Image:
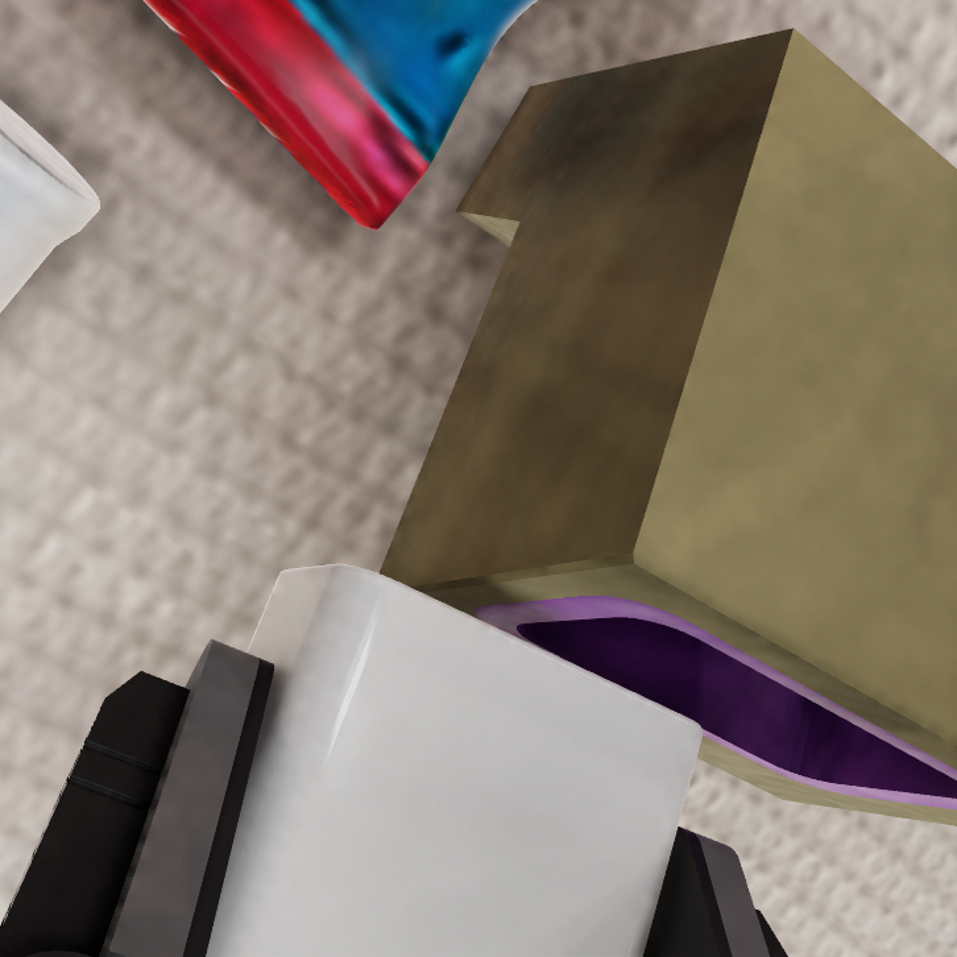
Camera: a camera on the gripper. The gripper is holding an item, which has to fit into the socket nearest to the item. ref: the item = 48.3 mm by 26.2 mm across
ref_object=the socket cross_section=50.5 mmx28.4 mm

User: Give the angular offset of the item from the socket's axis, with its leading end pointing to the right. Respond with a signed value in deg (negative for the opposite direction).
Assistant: 0
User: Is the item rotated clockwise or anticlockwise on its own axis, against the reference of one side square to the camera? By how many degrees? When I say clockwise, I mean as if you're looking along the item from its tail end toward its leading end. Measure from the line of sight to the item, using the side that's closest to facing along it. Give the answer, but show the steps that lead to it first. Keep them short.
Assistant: Across its leading end, its midline runs from x=307, y=564 to x=651, y=722
Square to the camera, that would run from x=295, y=578 to x=695, y=723
So it's rolled about 28° clockwise
Answer: 28 degrees clockwise
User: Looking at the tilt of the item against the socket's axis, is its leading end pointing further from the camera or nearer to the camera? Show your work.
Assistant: If it were straight, the item would be seen about 78° from end-on
It's seen about 81° from end-on
Its tail end leans 81 - 78 = 3° further from the camera, so its leading end points nearer to the camera
Answer: nearer
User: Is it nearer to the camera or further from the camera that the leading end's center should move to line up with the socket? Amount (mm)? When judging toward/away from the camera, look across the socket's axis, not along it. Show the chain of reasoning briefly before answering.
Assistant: Leading end at x=491, y=649, socket at x=741, y=711
Gap along the axis ≈ 3.0 mm
Pushed straight in, it lands at x=500, y=624
Its miss has a component of 7.2 px nearer to the camera
Scale that way ≈ 2.04 px/mm
Offset = 7.2 / 2.04 = 3.5 mm
Answer: 3.5 mm further
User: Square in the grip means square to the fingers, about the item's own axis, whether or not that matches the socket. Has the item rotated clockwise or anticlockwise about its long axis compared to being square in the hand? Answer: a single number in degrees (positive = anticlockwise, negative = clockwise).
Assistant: -9
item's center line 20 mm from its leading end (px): x=431, y=824
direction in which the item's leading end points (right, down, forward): [0.34, -0.89, 0.31]
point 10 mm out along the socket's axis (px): x=719, y=799
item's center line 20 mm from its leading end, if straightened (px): x=431, y=823
